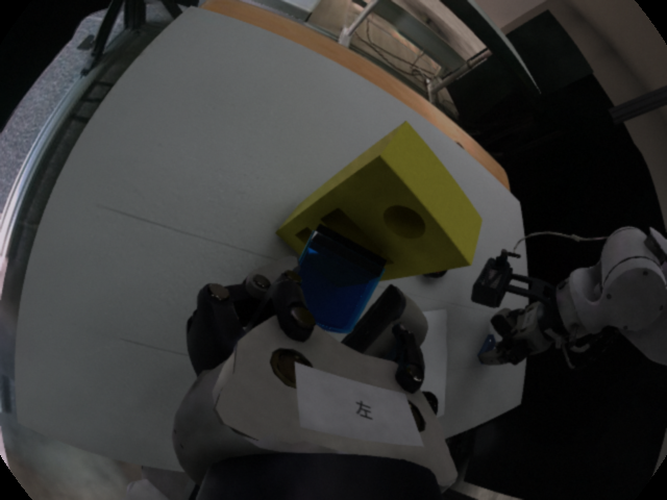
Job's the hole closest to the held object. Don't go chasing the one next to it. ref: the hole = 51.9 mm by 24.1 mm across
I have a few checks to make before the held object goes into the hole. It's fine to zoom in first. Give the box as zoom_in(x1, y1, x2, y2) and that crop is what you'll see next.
zoom_in(240, 150, 440, 350)
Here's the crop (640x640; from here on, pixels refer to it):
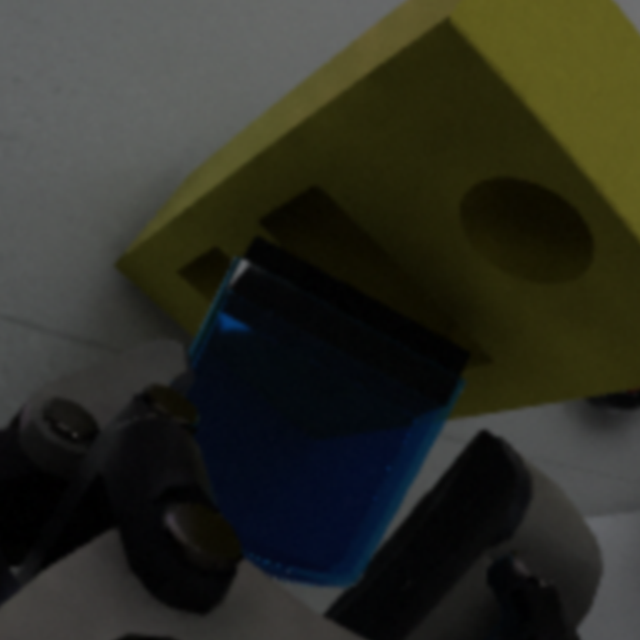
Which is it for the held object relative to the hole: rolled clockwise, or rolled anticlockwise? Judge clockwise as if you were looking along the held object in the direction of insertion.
Anticlockwise
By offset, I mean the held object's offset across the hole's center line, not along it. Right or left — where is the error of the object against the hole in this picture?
Left
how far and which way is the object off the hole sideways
2.0 mm left
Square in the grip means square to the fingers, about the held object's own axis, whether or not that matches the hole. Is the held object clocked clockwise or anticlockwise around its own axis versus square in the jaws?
Anticlockwise
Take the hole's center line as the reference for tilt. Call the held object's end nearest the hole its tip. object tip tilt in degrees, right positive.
-5
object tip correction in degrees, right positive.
5
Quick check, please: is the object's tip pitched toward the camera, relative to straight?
Yes
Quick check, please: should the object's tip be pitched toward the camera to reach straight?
No
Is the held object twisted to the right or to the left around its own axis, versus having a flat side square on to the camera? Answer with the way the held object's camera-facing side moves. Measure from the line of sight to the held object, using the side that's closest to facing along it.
Right
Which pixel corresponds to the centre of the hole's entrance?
(375, 290)
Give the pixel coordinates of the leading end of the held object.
(355, 302)
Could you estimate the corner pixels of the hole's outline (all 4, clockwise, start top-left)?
(255, 221), (316, 183), (495, 362), (422, 378)
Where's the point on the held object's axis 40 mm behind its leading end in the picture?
(263, 484)
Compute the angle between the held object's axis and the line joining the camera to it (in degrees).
71°
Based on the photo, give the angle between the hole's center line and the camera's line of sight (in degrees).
58°
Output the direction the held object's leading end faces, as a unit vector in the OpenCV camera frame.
[0.45, -0.85, 0.28]
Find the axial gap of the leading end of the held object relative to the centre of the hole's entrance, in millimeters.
6.7 mm
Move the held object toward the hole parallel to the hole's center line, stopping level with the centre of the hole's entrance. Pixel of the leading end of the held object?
(371, 278)
